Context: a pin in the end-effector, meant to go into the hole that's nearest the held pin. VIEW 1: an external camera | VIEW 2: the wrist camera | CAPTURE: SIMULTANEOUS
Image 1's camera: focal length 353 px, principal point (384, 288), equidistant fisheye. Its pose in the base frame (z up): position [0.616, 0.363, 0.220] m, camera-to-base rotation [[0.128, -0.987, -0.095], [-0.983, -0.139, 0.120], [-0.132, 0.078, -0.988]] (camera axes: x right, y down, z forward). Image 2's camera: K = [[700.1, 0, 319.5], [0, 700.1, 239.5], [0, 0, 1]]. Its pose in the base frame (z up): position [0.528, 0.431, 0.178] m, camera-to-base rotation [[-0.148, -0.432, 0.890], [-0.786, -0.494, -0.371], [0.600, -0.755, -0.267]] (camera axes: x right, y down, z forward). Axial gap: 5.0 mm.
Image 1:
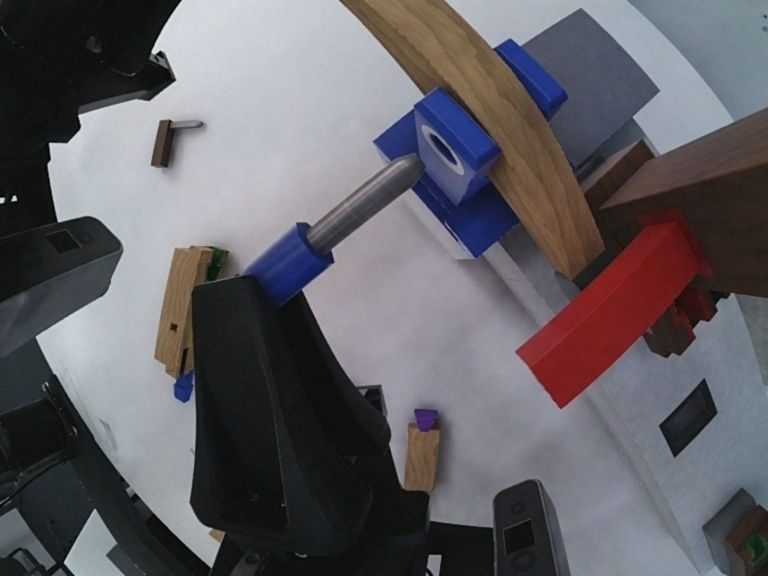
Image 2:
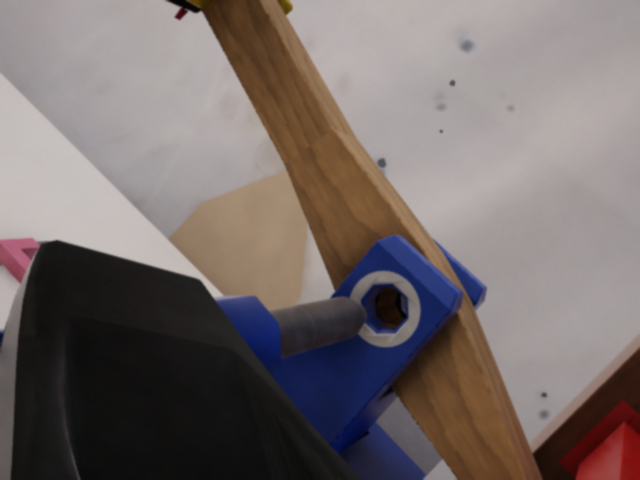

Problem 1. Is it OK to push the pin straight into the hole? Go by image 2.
Not yet. Tilt the pin's rear end 7.7° toward the camera, pivoting on its leading end. Move the pin 3.8 mm toward the camera. Then push it straight in.
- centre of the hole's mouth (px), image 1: (442, 149)
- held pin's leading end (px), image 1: (421, 159)
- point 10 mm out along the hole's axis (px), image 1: (410, 176)
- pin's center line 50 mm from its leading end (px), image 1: (276, 276)
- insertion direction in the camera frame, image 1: [0.76, -0.63, -0.16]
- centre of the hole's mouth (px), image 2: (383, 308)
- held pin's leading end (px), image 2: (357, 314)
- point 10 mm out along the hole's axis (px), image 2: (365, 313)
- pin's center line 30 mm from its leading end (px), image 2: (261, 337)
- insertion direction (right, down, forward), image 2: [0.43, 0.01, 0.90]
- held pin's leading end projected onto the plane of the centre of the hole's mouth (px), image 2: (366, 312)
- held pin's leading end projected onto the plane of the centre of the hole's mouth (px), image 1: (436, 147)
